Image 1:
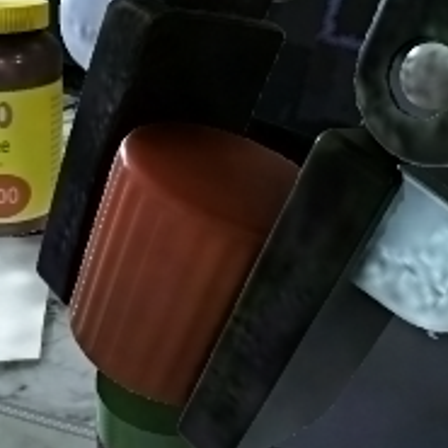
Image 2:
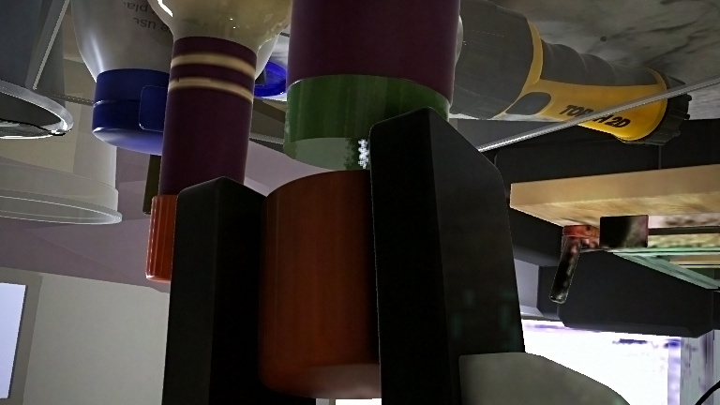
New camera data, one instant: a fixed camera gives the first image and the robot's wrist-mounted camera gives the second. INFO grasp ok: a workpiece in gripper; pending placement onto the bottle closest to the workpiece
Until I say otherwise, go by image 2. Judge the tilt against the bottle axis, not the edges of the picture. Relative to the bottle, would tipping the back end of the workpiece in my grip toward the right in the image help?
No

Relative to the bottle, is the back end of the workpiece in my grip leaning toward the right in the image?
Yes

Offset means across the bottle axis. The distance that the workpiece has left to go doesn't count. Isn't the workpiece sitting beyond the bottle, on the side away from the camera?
Yes

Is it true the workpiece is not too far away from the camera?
No

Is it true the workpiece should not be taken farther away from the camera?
Yes

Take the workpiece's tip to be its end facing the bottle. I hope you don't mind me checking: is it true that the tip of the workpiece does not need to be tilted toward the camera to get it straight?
No
